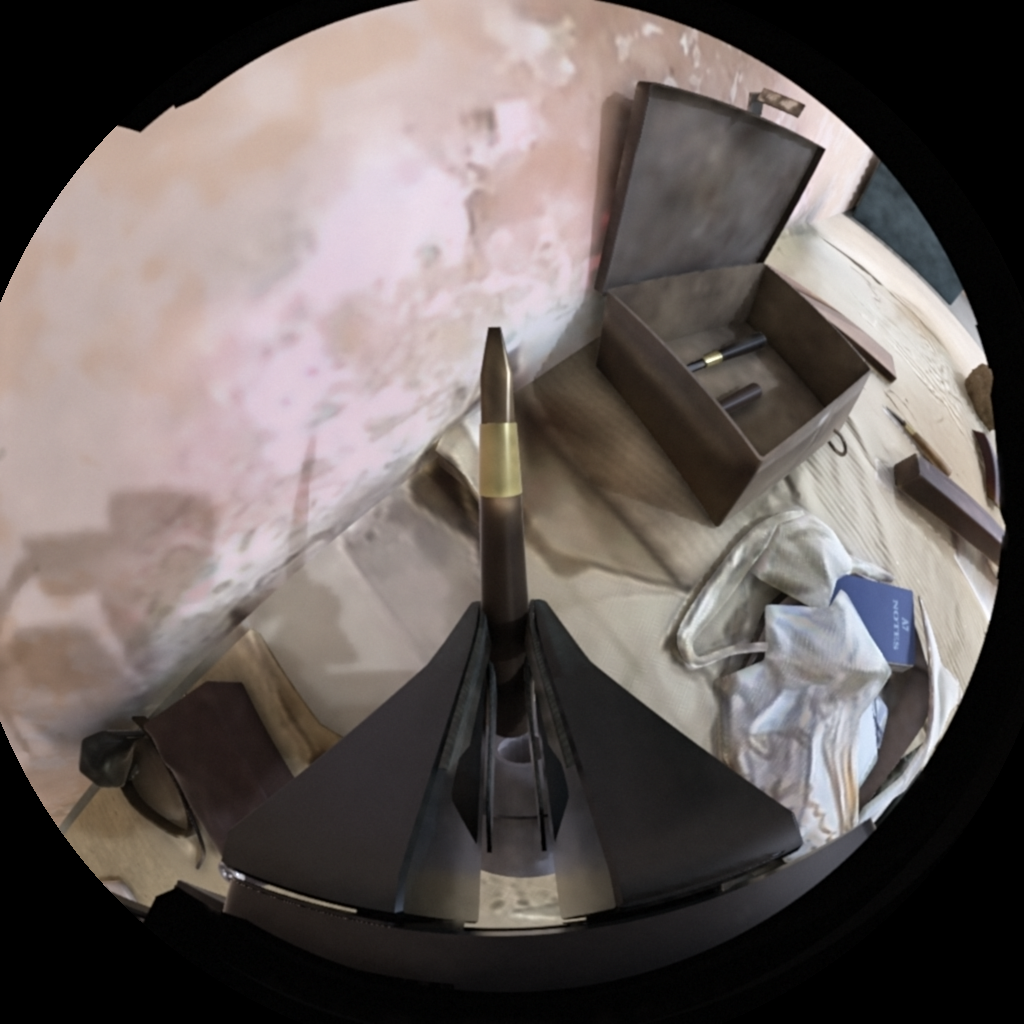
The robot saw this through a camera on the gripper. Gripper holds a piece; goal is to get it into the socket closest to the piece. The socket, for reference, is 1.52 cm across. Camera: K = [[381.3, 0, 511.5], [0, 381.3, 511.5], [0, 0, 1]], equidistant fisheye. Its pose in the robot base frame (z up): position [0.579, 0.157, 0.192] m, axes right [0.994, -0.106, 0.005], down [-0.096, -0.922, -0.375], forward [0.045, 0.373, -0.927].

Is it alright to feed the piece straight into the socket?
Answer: No. Swing the piece's back end 12.4° away from the camera, pivoting on its leading end. Move the piece 3 mm right and 2 mm toward the camera. Then push it straight in.
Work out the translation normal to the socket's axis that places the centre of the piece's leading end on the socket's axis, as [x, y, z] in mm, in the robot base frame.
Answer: [3.4, -1.2, 2.0]
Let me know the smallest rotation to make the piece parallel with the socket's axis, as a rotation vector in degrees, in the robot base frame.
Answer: [-12, 1, 0]
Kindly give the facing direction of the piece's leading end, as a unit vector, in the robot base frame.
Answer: [-0.05, -0.80, -0.60]
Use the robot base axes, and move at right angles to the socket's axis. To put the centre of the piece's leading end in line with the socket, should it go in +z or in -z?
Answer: +z
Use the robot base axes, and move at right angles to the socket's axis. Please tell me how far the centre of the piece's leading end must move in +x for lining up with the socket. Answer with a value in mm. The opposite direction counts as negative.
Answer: +3
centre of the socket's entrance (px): (523, 748)
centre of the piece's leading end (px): (510, 724)
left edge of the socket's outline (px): (498, 749)
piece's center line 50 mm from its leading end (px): (503, 578)
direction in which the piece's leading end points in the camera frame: [0.03, 0.96, 0.26]
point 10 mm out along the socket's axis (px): (522, 723)
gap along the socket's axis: 8 mm
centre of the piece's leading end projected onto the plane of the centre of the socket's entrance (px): (511, 744)
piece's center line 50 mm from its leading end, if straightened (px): (504, 564)
